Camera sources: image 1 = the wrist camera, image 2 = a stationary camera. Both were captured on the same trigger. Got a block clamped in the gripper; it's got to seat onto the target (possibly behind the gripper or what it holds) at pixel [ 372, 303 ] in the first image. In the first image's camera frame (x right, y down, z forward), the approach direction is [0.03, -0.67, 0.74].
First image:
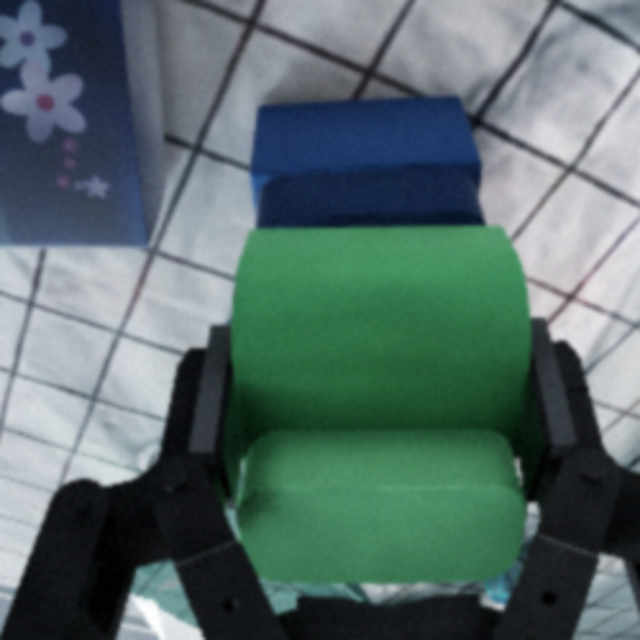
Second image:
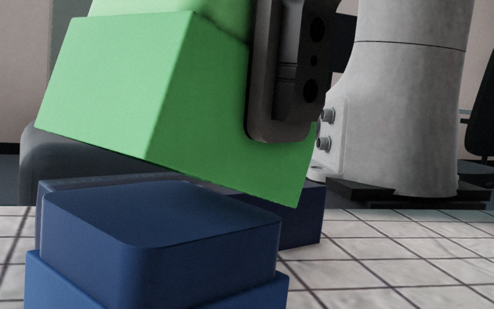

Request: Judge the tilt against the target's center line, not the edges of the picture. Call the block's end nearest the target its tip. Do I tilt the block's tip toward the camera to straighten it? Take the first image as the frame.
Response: Yes.
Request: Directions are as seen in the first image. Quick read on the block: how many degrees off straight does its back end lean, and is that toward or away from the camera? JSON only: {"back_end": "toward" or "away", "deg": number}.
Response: {"back_end": "toward", "deg": 18}
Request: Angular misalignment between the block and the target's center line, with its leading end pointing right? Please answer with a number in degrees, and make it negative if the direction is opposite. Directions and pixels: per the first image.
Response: 1
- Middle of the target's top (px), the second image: x=164, y=206
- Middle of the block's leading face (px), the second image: x=165, y=168
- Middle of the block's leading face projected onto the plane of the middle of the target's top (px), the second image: x=162, y=206
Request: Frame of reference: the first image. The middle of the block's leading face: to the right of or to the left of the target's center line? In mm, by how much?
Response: 0 mm
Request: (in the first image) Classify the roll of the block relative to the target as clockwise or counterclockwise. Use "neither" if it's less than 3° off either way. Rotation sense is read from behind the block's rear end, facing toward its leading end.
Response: neither
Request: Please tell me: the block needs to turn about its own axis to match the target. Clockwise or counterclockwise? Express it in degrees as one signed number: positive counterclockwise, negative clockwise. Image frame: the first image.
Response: 1
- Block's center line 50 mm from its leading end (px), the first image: x=383, y=460
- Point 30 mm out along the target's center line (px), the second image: x=171, y=114
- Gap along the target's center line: 13 mm
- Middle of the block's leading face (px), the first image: x=377, y=339
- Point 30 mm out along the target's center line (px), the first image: x=379, y=389
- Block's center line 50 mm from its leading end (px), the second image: x=213, y=22
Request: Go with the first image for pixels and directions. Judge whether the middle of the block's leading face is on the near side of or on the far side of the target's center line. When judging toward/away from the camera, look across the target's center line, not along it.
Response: Far side
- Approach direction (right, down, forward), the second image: [-0.11, 0.98, 0.16]
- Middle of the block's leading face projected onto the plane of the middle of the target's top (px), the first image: x=374, y=305
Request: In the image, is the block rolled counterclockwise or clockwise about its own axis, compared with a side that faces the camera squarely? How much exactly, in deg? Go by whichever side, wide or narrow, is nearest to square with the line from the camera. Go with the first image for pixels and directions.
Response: Clockwise, 3°
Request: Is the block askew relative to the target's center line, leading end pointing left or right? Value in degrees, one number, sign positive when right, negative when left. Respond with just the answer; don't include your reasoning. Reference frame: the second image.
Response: -13
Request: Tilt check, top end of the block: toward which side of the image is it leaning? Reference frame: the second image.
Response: Right
